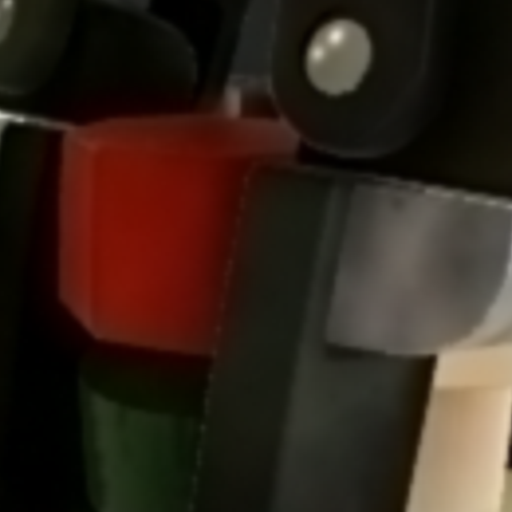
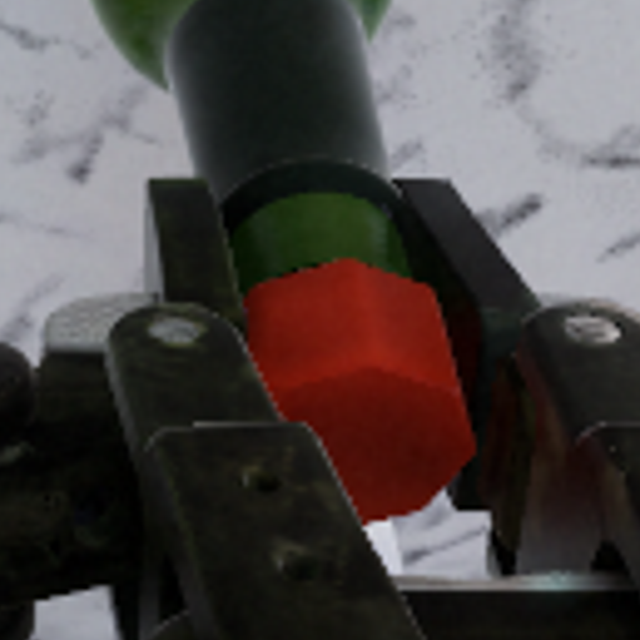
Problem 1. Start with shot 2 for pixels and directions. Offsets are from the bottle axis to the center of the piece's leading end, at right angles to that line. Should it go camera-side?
No.
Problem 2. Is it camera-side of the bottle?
Yes.
